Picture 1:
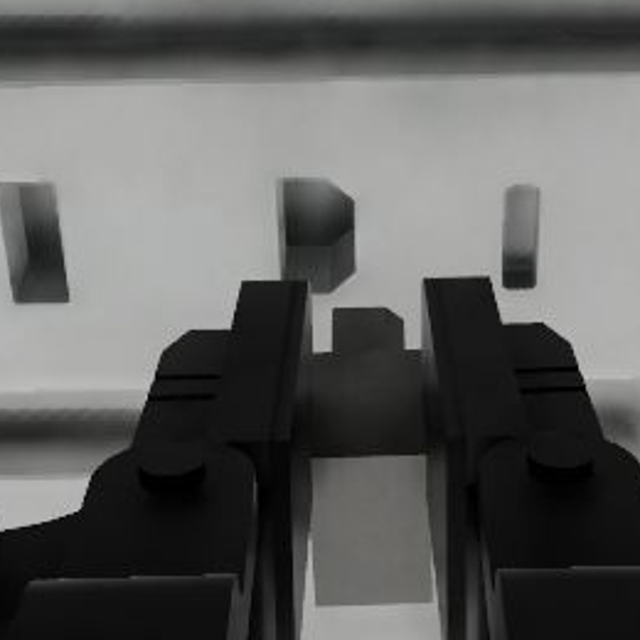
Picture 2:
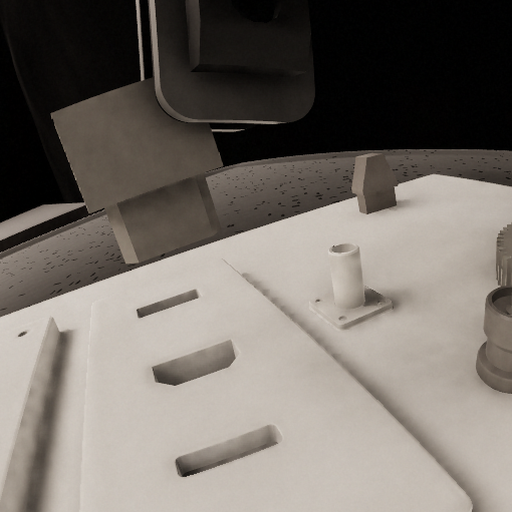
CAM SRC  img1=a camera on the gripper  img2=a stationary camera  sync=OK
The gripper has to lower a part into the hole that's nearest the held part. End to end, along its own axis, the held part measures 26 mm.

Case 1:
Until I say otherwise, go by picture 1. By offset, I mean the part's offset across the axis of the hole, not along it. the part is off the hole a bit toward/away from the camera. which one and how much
toward, 2.1 mm

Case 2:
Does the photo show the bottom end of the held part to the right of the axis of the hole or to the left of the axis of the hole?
Right
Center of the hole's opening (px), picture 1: (316, 237)
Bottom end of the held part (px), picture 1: (370, 363)
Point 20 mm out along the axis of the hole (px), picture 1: (311, 333)
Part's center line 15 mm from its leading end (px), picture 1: (370, 456)
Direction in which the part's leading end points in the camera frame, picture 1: [-0.03, -0.49, 0.87]
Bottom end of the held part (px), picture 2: (172, 243)
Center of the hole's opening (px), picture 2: (196, 363)
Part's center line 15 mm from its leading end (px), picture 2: (141, 157)
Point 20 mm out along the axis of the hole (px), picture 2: (169, 277)
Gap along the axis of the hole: 27.8 mm
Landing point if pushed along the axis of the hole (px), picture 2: (212, 378)
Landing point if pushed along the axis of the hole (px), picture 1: (370, 225)

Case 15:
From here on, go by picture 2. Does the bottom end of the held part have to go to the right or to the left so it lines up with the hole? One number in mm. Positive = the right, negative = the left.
-2.3

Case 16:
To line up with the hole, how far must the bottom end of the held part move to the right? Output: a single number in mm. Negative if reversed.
-2.3
